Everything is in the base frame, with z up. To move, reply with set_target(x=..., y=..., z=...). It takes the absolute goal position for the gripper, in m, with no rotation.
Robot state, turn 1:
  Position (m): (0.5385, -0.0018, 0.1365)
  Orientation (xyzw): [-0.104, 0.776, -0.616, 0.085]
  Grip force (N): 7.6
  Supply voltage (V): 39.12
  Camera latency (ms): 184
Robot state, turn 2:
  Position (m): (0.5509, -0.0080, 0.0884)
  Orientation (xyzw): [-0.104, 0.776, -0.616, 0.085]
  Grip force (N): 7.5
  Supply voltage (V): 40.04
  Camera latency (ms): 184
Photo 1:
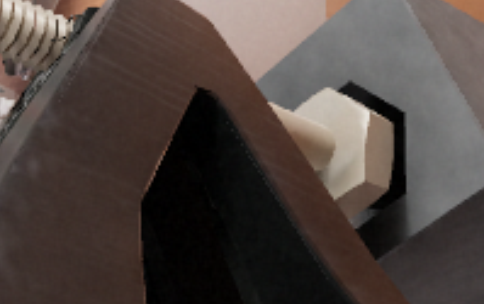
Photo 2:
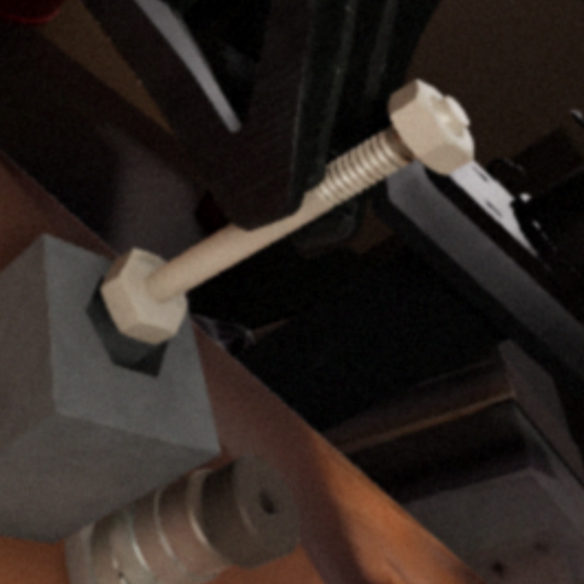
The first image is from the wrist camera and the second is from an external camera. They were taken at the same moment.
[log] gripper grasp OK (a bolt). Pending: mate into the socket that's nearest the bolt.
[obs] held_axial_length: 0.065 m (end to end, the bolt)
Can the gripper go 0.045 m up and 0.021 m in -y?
set_target(x=0.5509, y=-0.0290, z=0.1334)
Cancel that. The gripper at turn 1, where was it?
(0.5385, -0.0018, 0.1365)
